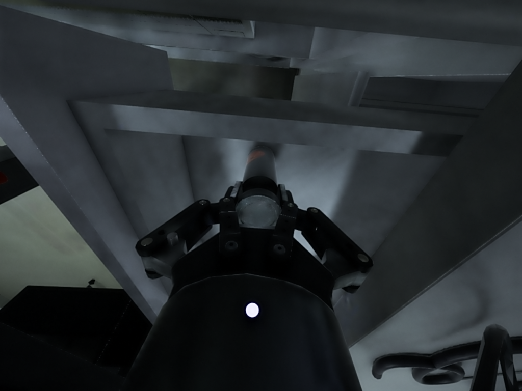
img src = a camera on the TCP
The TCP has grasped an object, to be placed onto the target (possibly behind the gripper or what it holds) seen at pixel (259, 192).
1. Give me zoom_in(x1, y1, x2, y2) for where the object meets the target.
zoom_in(210, 150, 310, 250)
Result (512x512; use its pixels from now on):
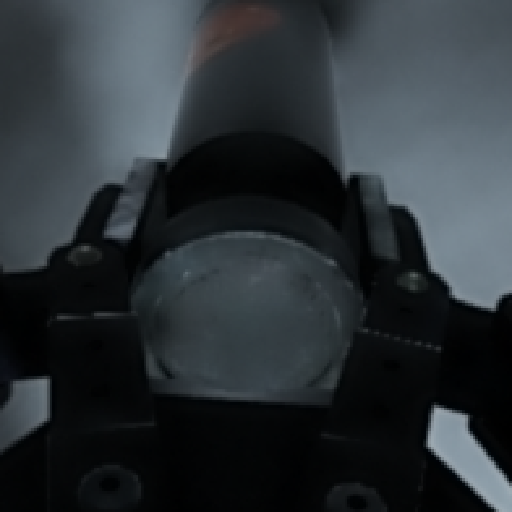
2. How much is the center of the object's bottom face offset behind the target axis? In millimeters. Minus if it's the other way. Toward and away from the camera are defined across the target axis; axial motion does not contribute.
-2
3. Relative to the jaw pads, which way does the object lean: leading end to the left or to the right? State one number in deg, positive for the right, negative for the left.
-1
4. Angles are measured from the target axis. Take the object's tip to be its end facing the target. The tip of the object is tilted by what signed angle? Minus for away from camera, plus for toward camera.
-4°
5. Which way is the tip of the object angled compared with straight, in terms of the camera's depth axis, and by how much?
Away from the camera, 4°
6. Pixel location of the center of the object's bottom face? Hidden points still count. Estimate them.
(247, 293)
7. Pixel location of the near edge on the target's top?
(256, 129)
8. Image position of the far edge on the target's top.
(250, 291)
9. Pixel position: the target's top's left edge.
(155, 211)
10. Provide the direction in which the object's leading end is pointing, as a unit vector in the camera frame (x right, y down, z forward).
[0.01, -0.52, 0.85]
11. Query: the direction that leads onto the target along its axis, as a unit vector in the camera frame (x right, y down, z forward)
[0.01, -0.58, 0.82]
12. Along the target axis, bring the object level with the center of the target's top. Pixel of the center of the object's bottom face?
(250, 207)
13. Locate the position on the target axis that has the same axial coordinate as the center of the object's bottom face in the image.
(249, 302)
